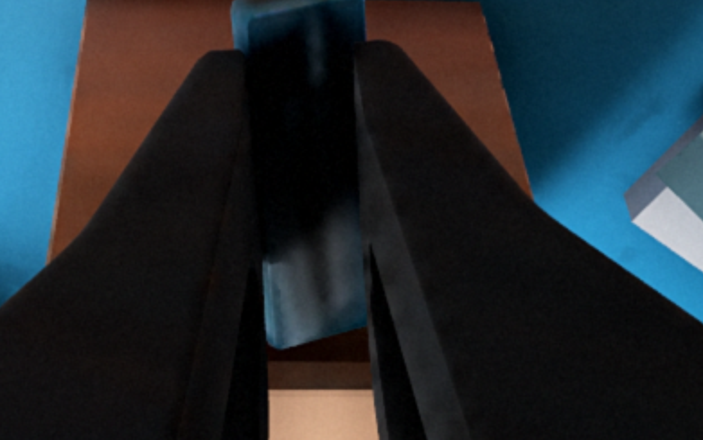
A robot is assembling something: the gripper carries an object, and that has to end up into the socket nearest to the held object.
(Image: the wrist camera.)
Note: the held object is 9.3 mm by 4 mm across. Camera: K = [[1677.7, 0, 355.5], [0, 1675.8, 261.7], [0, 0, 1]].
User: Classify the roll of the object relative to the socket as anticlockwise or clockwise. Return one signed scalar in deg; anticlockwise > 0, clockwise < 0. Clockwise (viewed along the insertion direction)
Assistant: +18.4

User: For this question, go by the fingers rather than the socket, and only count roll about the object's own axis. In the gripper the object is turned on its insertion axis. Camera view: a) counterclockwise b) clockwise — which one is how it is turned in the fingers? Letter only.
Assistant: a

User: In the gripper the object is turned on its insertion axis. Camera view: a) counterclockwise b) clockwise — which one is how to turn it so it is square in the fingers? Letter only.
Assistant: b

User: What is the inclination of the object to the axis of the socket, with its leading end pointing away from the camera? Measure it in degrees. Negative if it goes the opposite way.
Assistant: -0.6

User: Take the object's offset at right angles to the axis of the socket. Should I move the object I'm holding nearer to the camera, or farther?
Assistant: I should move it farther.

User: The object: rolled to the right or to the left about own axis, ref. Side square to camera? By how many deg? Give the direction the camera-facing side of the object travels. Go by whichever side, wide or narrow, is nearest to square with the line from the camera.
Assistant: right, 18.6°

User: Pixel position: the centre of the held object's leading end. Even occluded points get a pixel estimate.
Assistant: (319, 327)

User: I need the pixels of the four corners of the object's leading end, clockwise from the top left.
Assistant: (255, 329), (364, 300), (383, 326), (272, 357)

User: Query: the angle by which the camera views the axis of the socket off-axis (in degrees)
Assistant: 52.4°

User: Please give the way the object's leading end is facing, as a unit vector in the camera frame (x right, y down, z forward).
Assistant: [0.04, 0.82, 0.57]

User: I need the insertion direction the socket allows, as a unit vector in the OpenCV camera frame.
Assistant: [-0.06, 0.82, 0.58]

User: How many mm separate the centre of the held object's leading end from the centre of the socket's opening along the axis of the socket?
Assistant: 2.9 mm

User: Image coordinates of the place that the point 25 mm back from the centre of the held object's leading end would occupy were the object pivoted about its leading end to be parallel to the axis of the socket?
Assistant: (334, 47)

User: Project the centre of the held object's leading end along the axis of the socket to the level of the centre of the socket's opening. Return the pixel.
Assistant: (317, 356)
